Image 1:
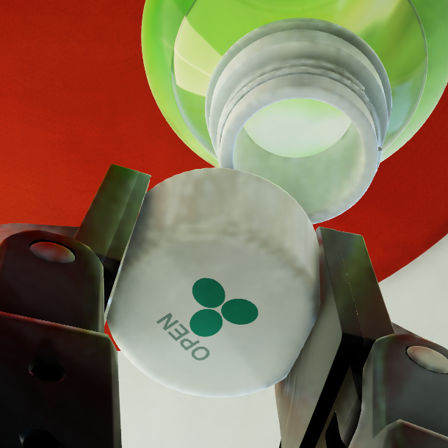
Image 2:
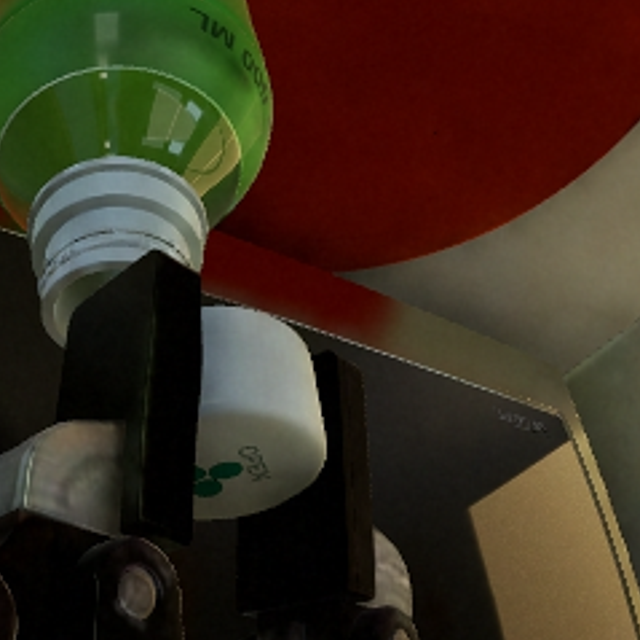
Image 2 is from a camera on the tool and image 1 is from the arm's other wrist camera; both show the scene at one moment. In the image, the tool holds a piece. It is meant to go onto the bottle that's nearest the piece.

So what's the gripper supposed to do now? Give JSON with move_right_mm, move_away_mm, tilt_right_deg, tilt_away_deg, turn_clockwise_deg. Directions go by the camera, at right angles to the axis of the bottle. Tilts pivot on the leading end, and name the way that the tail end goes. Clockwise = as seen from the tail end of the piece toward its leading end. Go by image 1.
{"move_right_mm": 11.4, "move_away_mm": -8.8, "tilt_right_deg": 0, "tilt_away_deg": 0, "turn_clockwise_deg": 0}
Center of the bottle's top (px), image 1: (297, 159)
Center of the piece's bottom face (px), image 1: (218, 251)
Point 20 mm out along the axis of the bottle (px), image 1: (298, 222)
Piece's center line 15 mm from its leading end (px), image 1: (211, 309)
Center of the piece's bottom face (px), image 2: (209, 371)
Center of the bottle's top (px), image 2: (116, 316)
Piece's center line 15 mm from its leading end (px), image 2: (218, 457)
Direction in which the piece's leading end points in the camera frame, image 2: [-0.09, -0.80, 0.59]
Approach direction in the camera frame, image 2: [-0.08, -0.80, 0.59]
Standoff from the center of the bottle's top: 0.0149 m
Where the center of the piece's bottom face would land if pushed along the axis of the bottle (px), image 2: (202, 298)
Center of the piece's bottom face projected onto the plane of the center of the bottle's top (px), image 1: (224, 204)
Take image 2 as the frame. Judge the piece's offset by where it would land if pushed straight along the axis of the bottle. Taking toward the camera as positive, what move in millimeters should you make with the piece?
-3.3 mm
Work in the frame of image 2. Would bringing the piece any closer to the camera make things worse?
Yes
